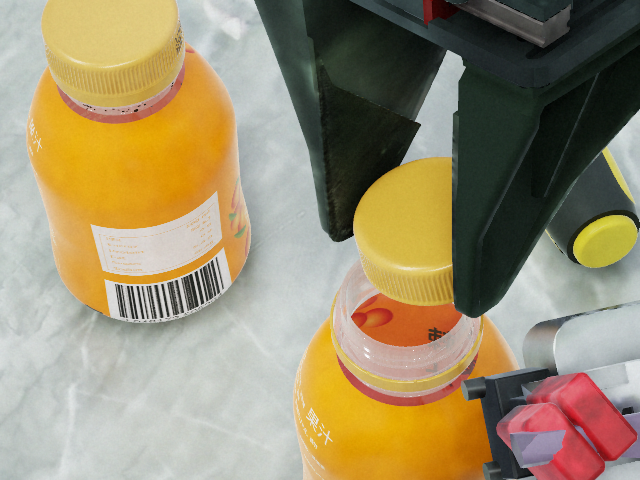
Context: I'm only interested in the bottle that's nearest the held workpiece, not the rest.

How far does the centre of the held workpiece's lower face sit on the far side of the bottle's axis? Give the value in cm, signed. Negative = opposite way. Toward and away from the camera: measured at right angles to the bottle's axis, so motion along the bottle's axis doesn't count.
0.69

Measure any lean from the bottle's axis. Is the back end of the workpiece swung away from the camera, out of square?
Yes

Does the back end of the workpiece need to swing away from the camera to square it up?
No

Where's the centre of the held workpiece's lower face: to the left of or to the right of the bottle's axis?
right

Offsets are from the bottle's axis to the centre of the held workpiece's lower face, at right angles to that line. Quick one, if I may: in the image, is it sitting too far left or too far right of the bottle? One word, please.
right

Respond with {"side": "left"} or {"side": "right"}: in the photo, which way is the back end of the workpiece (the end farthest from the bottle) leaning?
{"side": "left"}

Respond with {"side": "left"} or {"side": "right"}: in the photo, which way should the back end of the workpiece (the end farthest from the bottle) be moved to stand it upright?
{"side": "right"}
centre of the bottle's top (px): (406, 295)
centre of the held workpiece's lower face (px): (438, 244)
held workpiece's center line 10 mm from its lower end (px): (431, 219)
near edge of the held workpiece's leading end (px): (437, 305)
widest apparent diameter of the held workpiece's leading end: 158 px
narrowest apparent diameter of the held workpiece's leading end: 116 px
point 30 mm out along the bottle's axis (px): (404, 227)
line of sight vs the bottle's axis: 34°
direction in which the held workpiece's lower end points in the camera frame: [0.22, 0.65, 0.73]
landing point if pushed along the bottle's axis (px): (438, 273)
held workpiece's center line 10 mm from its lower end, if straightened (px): (438, 222)
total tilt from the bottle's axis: 12°
